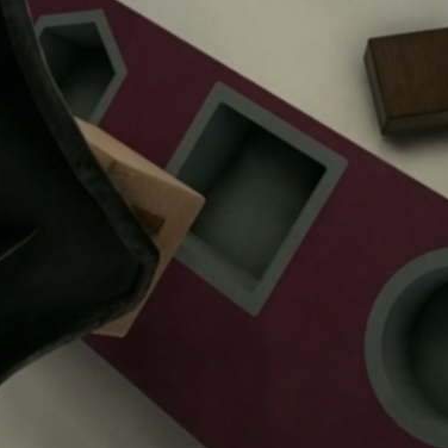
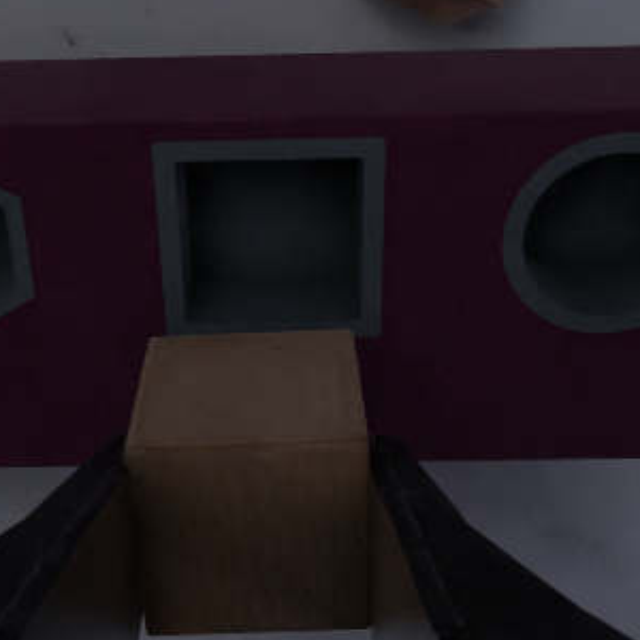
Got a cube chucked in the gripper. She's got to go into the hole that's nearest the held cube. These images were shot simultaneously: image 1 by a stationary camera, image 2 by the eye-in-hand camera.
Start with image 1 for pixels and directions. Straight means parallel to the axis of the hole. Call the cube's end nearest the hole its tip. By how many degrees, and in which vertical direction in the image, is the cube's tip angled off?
2° down

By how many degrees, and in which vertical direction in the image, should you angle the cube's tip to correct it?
2° up

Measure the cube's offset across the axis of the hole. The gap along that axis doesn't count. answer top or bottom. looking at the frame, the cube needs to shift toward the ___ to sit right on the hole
top

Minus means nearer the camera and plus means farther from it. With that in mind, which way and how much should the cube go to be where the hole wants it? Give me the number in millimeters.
-7 mm
